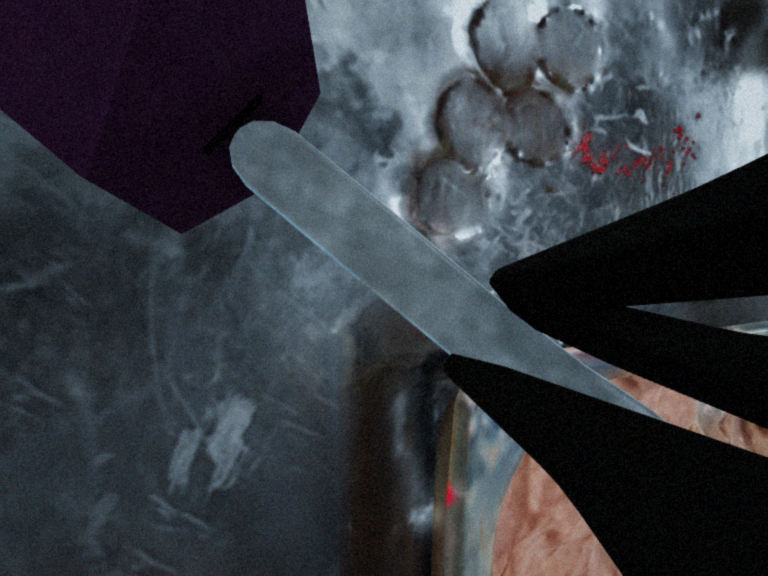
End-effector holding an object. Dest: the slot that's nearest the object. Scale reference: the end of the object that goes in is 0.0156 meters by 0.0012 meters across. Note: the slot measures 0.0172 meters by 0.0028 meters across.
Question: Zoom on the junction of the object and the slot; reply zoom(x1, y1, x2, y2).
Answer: zoom(150, 0, 470, 320)
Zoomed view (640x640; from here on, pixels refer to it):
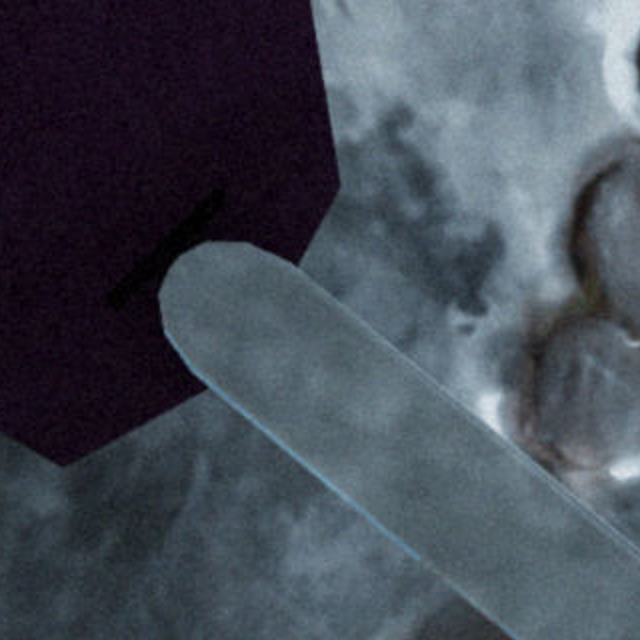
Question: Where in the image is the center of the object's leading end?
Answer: [177, 264]
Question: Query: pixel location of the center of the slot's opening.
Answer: [167, 249]
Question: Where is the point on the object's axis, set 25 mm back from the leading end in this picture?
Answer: [357, 413]
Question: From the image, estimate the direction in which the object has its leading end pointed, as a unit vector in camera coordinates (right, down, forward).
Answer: [-0.77, -0.64, 0.05]
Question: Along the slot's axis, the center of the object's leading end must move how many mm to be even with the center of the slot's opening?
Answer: 0 mm
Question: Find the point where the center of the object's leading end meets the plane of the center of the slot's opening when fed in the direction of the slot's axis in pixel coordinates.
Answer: [175, 262]
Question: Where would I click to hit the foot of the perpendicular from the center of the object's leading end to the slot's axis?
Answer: [170, 251]
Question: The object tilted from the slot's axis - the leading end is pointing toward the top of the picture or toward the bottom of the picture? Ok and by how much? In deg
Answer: 0°
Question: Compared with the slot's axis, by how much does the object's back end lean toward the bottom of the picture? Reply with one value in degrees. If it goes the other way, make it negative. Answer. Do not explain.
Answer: 0
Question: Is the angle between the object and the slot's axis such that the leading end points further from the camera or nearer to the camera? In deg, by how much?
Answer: 1° further
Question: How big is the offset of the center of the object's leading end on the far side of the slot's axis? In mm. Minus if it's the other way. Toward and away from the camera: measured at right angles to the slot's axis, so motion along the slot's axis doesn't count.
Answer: 2
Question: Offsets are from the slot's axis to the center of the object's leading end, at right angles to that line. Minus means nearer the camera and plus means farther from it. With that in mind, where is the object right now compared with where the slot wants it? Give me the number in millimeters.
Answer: +2 mm
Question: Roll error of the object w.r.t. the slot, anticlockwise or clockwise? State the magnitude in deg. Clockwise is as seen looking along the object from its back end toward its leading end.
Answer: 5° anticlockwise
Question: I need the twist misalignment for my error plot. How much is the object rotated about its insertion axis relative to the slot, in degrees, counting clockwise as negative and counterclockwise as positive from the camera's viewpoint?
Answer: 5°
